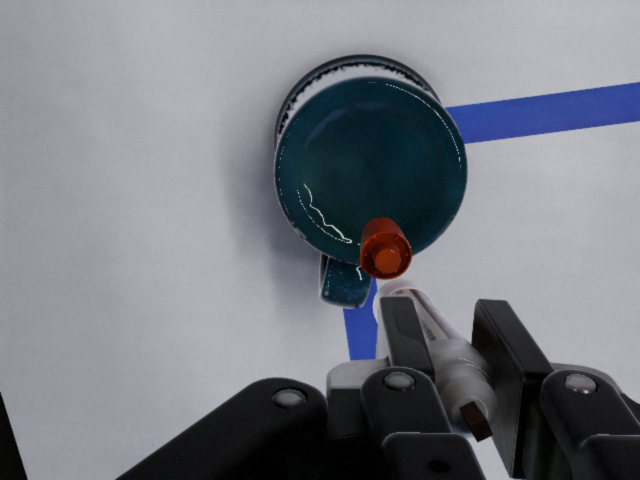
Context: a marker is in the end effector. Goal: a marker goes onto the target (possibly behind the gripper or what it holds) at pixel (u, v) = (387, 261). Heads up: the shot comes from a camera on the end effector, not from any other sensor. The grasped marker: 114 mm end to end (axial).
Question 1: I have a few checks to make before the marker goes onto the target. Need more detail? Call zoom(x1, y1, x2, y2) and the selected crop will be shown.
zoom(350, 230, 470, 350)
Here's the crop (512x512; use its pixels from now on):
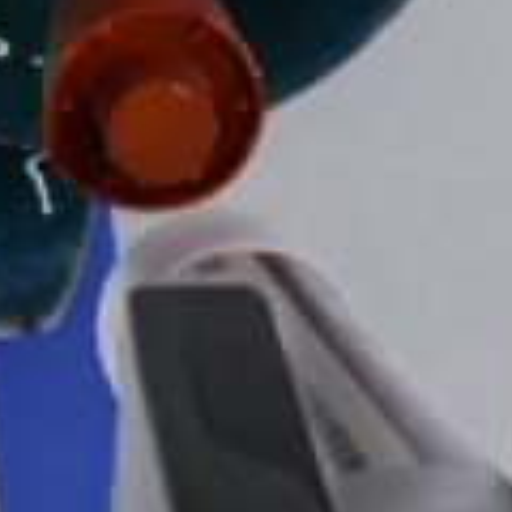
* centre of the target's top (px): (160, 133)
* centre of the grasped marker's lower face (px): (215, 325)
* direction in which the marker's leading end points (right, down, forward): [-0.02, -0.10, 0.99]
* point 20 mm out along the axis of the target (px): (184, 225)
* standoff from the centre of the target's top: 24.9 mm
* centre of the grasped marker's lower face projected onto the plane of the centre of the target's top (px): (183, 203)
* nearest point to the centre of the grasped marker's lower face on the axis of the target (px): (190, 249)
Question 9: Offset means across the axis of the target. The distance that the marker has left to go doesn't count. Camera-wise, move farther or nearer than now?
Nearer
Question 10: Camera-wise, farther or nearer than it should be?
Farther
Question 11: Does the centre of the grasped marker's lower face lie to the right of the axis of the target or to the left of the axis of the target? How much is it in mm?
0.4 mm right
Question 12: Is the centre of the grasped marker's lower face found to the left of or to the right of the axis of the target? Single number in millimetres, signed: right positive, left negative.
0.4
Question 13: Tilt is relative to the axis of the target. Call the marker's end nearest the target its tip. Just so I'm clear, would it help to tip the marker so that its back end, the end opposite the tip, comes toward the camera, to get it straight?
No
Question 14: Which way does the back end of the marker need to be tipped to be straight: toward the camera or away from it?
The back end needs to be tipped away from the camera.
